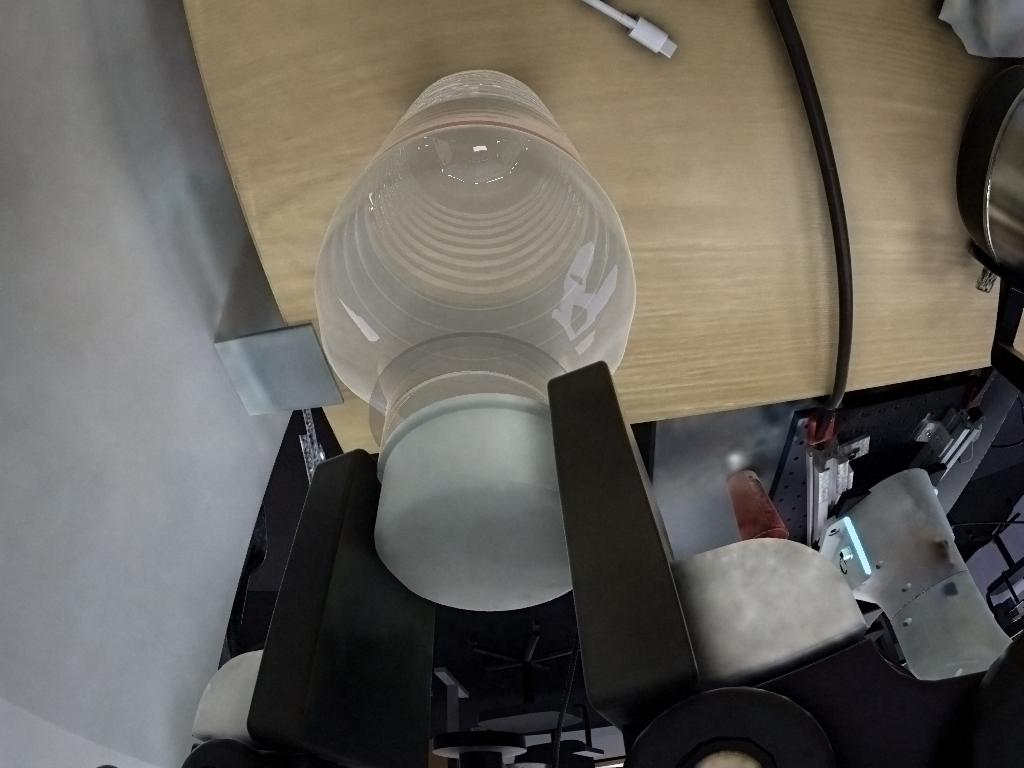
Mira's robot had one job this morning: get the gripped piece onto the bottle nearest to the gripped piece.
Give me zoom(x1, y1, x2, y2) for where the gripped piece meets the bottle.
zoom(310, 270, 680, 640)
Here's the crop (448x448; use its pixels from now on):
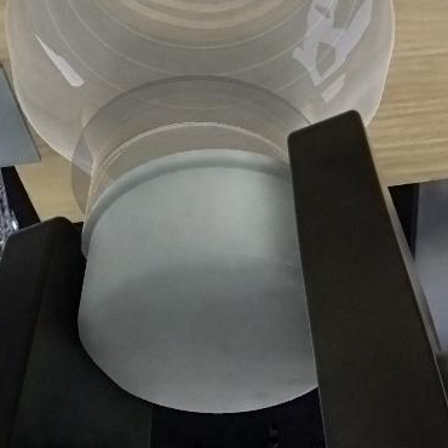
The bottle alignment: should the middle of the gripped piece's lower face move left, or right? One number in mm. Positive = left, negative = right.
+2
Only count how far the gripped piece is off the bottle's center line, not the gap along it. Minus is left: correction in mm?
-2 mm
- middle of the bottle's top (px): (199, 208)
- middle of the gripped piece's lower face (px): (217, 255)
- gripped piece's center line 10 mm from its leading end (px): (217, 330)
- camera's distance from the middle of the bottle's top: 7.1 cm
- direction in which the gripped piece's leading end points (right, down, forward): [-0.03, -0.58, 0.81]
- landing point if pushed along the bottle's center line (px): (216, 209)
